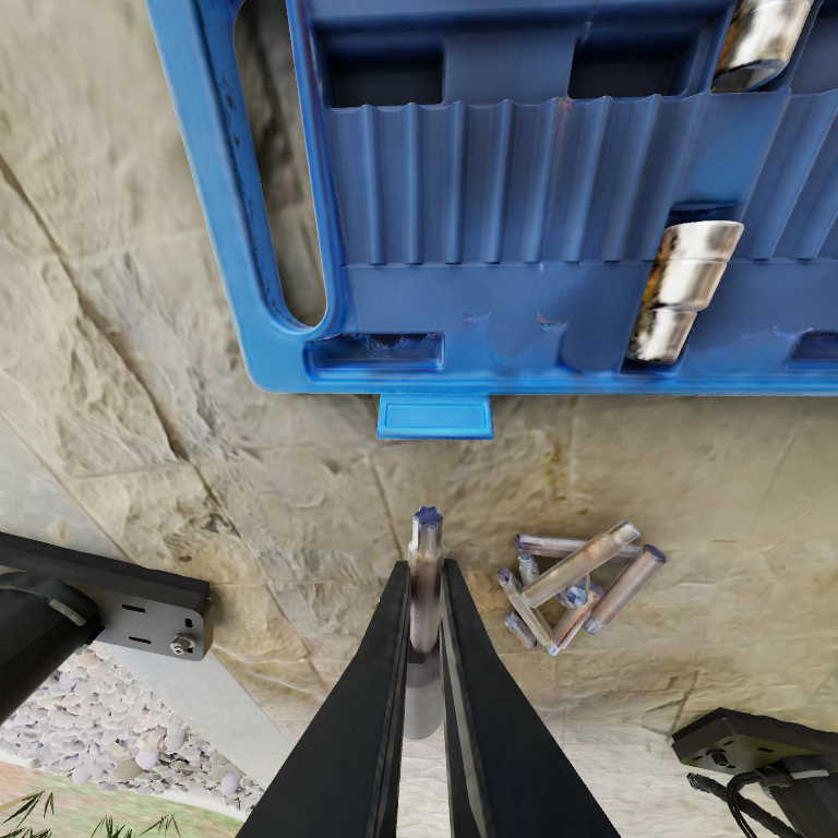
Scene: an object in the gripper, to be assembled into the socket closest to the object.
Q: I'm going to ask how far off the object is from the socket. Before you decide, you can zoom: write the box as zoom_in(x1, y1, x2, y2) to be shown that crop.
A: zoom_in(370, 570, 500, 700)
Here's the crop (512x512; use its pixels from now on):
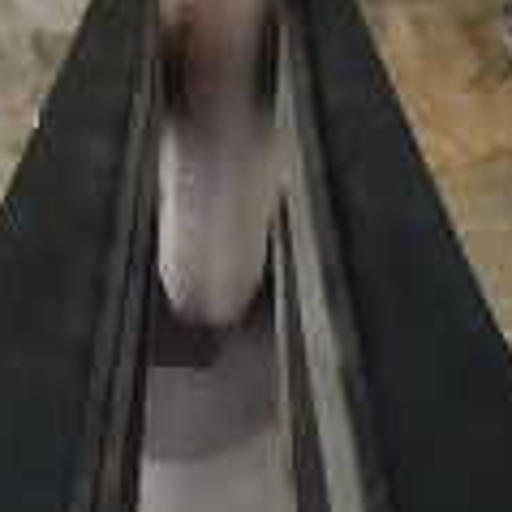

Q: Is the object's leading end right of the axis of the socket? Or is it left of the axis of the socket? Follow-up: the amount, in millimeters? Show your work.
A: Leading end at (209, 271), socket at (181, 294)
Gap along the axis ≈ 0.8 mm
Pushed straight in, it lands at (209, 276)
Its miss has a component of 29.2 px right
Scale that way ≈ 9.71 px/mm
Offset = 29.2 / 9.71 = 3.0 mm
Answer: 3.0 mm right

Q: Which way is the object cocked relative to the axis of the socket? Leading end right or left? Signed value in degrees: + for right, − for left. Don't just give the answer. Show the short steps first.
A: Leading end at (209, 271)
30 mm back along its center line: (215, 122)
If it were straight, that would be at (209, 85)
The difference has a component of 5.6 px right
At about 11.05 px/mm, that's 5.6 / 11.05 = 0.5 mm
Its rear end leans asin(0.5 / 30) = 1° that way, so its leading end points left
Answer: -1

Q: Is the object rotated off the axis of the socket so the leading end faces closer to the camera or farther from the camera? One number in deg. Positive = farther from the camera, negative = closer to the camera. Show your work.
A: If it were straight, the object would be seen about 27° from end-on
It's seen about 21° from end-on
Its rear end leans 27 - 21 = 6° closer to the camera, so its leading end points farther from the camera
Answer: 6

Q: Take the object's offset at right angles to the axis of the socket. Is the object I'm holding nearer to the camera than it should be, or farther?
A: It's farther than it should be.

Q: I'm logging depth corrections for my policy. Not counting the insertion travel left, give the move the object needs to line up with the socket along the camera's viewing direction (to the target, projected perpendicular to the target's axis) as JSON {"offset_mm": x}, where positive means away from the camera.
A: {"offset_mm": -1.6}

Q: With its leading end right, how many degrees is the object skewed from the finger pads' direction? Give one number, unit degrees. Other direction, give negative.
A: 0
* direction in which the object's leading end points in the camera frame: [-0.01, 0.86, 0.51]
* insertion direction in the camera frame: [0.01, 0.91, 0.42]
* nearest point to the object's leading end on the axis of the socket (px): (180, 290)
